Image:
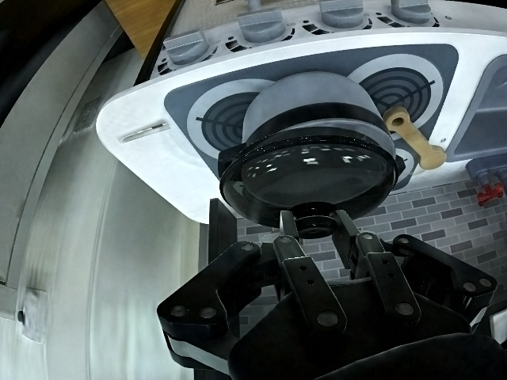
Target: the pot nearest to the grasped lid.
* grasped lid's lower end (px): (308, 178)
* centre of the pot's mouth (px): (320, 175)
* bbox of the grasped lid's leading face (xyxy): [228, 125, 387, 208]
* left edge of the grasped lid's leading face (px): (233, 188)
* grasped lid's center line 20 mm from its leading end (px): (311, 205)
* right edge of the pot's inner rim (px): (392, 162)
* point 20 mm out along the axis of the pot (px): (325, 197)
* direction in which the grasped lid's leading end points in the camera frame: [0.01, -0.89, 0.45]

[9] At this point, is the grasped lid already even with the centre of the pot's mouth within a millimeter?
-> no
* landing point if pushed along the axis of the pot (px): (306, 161)

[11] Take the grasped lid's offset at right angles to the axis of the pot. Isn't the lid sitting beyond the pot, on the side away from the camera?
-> No

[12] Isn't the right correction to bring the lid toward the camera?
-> No
